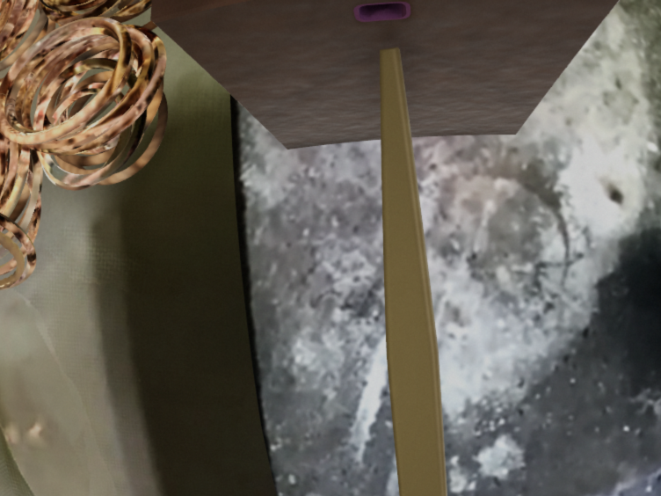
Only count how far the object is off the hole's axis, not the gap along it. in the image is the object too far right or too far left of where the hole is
too far right

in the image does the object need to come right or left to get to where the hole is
left

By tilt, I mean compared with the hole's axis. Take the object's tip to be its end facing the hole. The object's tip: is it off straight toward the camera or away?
Toward, by 8°.

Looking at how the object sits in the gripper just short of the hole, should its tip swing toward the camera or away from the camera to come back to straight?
Its tip should swing 8° away from the camera.

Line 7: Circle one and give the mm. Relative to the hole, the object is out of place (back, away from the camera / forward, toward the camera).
Back, away from the camera, 7.9 mm
